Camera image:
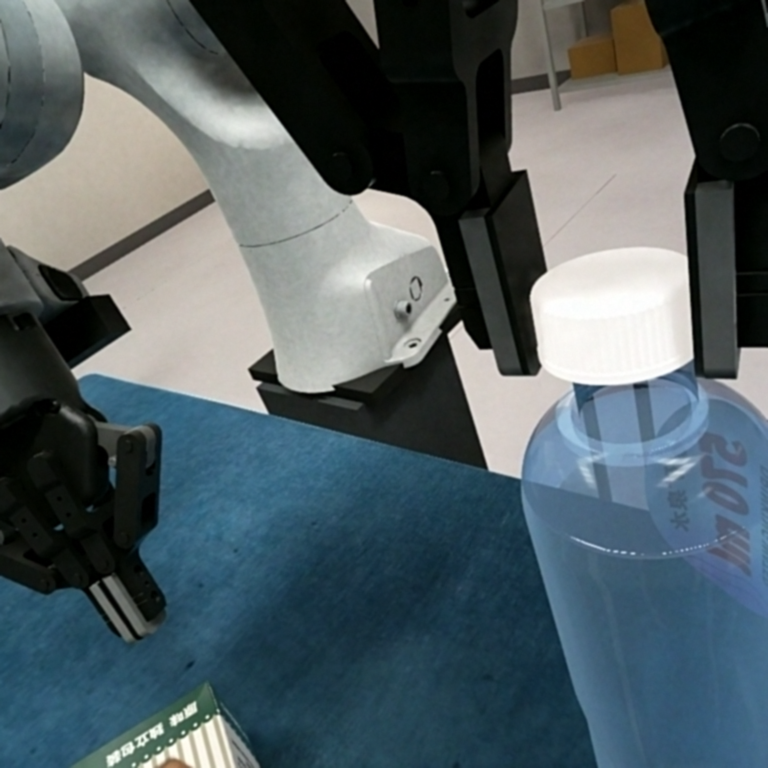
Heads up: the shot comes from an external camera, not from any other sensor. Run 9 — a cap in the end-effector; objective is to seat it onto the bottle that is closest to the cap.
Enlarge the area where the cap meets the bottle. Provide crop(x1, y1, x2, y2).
crop(448, 240, 768, 560)
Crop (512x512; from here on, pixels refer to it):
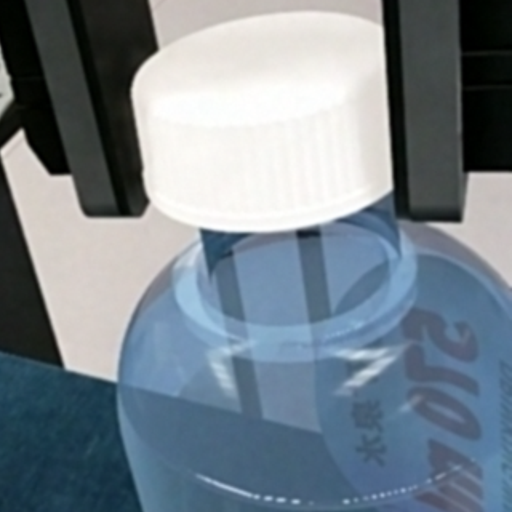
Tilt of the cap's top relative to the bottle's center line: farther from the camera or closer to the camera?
farther
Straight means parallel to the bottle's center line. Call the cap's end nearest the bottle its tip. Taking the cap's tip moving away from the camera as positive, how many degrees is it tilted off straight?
-5°
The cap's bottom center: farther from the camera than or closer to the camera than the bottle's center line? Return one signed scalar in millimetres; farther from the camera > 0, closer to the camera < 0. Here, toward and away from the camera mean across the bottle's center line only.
-2
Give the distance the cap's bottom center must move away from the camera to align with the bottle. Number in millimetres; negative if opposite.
2
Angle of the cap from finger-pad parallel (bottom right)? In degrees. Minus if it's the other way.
1
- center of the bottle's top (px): [289, 264]
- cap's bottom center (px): [272, 166]
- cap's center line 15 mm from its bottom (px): [258, 57]
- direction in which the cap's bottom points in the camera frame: [0.27, 0.85, 0.45]
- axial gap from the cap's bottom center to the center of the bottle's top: 17 mm
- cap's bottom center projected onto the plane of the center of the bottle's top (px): [289, 274]
